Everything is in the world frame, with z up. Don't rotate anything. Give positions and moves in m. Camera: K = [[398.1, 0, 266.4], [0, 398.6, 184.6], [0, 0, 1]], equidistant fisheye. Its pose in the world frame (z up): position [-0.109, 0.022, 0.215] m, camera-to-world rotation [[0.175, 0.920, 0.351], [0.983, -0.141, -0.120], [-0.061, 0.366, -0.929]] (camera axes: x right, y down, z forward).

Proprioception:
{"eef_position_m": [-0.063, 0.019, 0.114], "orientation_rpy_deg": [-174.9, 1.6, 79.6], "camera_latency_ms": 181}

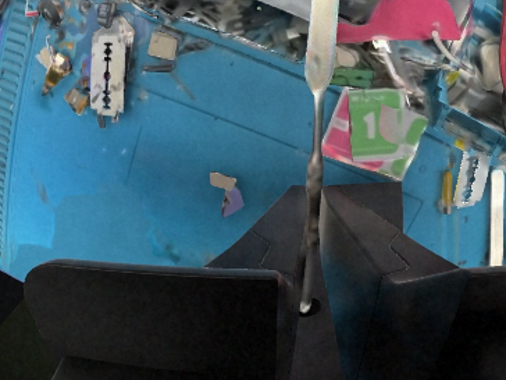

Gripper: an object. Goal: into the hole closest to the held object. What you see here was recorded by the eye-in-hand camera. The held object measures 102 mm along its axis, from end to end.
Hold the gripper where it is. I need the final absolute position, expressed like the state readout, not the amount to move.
[-0.063, 0.019, 0.114]
